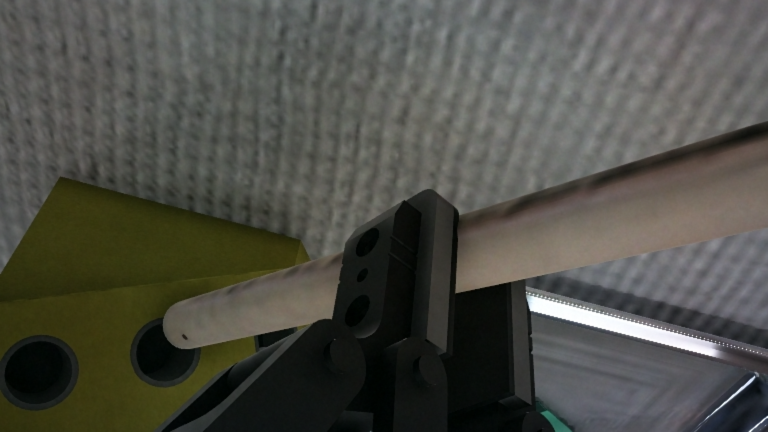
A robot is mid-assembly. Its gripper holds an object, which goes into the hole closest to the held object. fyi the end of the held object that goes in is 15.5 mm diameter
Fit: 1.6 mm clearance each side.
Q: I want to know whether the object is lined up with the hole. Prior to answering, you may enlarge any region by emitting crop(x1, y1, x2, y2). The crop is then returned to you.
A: crop(100, 250, 280, 430)
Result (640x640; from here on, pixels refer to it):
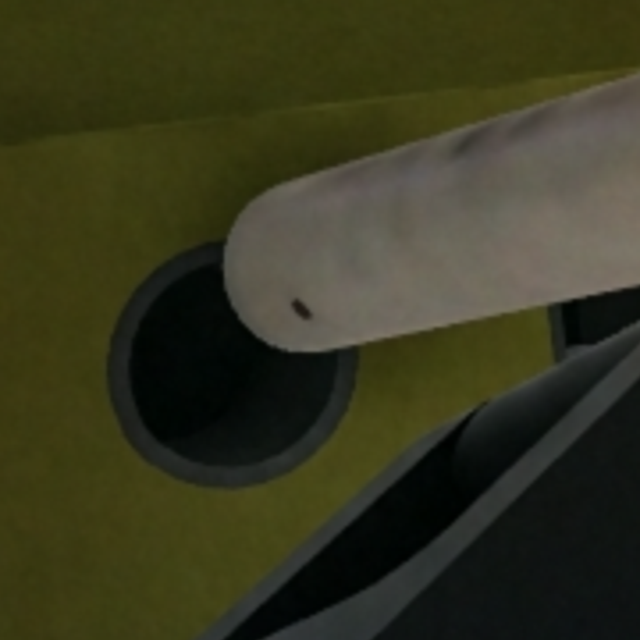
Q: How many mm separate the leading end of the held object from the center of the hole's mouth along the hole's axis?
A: Hard to tell from nearly end-on: probably 0 to 13 mm. A look from the side would settle it.
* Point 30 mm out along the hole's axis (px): (307, 378)
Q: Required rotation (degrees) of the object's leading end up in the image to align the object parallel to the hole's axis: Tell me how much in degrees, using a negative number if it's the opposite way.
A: +7.5
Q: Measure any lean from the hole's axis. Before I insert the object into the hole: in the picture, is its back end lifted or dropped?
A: Lifted
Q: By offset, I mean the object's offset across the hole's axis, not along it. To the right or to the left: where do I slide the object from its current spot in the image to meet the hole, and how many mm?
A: To the left, 4.1 mm
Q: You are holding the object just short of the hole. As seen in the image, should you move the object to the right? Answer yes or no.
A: No
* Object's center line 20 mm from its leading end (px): (402, 241)
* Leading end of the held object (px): (292, 269)
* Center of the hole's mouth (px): (234, 363)
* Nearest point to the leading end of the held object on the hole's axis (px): (243, 365)
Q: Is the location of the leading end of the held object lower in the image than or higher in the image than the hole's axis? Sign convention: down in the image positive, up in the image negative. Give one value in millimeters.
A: -8.5
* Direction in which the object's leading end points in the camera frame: [-0.66, 0.23, 0.72]
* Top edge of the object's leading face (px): (290, 188)
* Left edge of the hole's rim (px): (127, 365)
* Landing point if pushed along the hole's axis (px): (282, 269)
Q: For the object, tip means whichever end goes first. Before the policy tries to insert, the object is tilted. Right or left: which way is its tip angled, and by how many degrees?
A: Left, 14.7 degrees
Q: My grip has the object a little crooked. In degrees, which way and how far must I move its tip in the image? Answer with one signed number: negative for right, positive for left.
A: -14.7°
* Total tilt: 16.6°
